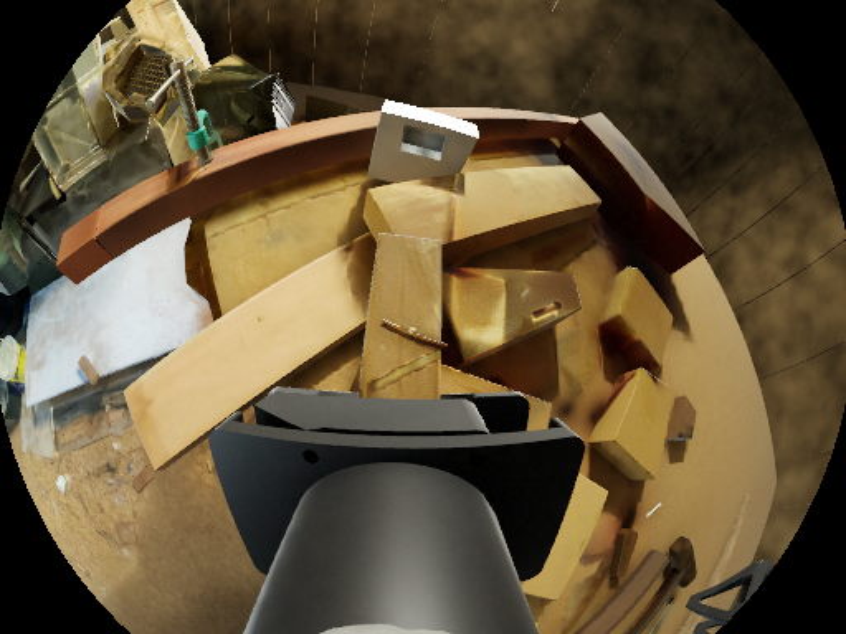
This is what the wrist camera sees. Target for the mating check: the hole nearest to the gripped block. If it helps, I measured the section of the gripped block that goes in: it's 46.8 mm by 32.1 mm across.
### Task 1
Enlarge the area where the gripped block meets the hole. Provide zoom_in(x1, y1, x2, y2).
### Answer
zoom_in(260, 60, 690, 490)
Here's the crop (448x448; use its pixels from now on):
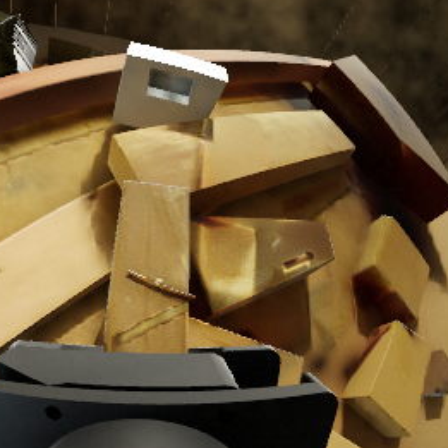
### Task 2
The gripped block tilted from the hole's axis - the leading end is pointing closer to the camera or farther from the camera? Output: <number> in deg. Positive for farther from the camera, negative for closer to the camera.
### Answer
2
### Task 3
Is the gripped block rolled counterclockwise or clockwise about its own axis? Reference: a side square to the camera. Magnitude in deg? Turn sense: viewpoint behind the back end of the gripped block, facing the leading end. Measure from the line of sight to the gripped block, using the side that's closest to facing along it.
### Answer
clockwise, 2°
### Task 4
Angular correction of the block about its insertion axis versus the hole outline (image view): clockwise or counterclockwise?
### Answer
clockwise
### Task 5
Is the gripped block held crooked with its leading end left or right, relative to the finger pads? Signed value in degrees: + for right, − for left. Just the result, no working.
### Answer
4
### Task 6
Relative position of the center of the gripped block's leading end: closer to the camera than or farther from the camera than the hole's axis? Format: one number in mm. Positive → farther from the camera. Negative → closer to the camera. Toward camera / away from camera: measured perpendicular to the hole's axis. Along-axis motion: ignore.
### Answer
-0.1
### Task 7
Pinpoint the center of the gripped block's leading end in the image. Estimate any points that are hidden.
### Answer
(157, 197)
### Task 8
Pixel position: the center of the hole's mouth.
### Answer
(170, 87)
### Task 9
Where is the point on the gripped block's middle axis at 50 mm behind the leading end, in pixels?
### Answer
(150, 262)
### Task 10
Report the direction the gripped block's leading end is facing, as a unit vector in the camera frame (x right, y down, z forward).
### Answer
[0.06, -0.90, 0.43]
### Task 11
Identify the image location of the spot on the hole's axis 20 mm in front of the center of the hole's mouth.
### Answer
(168, 98)
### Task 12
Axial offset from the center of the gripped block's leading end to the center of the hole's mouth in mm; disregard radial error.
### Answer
Unclear from this far: probably 121 to 154 mm. A closer look would help.
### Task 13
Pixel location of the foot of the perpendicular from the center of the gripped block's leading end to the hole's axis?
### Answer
(156, 198)
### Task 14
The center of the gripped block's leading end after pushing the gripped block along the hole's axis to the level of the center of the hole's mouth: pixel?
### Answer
(170, 87)
